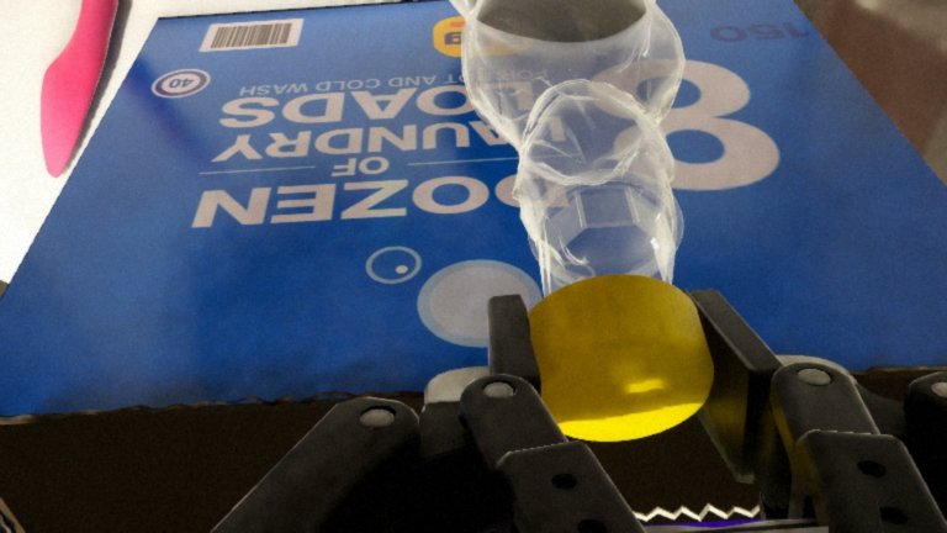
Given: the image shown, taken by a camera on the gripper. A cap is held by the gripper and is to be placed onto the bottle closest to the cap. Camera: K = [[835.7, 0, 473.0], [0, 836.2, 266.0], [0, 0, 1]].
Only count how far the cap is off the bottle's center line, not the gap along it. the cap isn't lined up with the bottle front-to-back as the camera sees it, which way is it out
forward, toward the camera
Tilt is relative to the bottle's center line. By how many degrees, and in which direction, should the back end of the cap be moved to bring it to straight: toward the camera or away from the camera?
7°, toward the camera
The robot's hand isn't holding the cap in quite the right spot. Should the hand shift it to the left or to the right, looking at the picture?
It should shift it to the right.
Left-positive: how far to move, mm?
-3 mm
